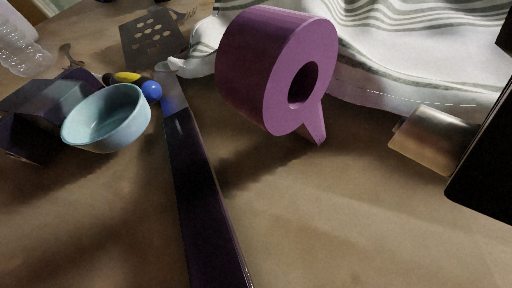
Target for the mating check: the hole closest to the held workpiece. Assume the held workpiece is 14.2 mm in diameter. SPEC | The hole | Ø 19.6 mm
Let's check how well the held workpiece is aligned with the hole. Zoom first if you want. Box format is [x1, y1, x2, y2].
[272, 0, 512, 240]
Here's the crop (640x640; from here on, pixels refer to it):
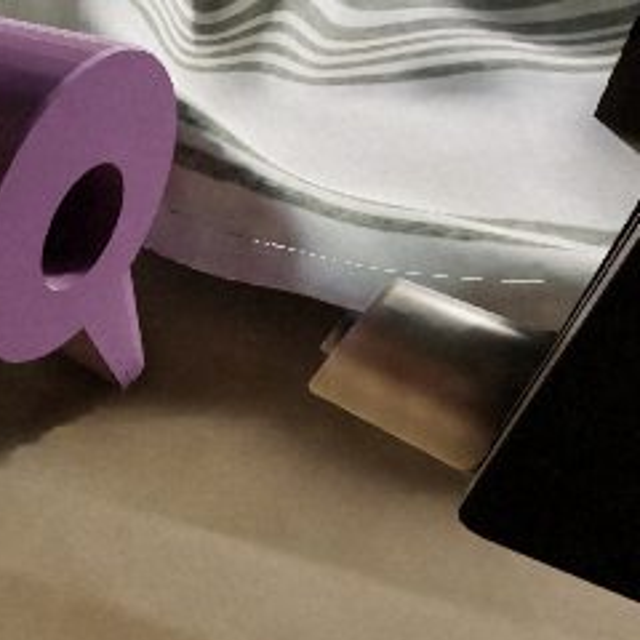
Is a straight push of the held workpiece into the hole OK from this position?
Yes. It's lined up and straight, so push it straight in.
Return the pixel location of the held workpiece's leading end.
(334, 328)
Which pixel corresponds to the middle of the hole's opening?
(84, 230)
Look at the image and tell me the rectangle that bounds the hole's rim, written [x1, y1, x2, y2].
[41, 162, 124, 289]
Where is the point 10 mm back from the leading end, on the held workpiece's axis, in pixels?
(438, 376)
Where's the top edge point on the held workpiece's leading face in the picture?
(377, 273)
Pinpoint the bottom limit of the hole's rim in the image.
(55, 289)
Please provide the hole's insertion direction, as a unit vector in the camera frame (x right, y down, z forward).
[-0.68, -0.52, 0.52]
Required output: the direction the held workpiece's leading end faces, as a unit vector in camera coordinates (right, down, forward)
[-0.68, -0.54, 0.50]
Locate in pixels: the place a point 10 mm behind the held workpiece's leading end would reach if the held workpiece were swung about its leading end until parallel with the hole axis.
(440, 374)
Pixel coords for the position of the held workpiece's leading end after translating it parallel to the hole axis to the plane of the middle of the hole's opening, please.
(83, 219)
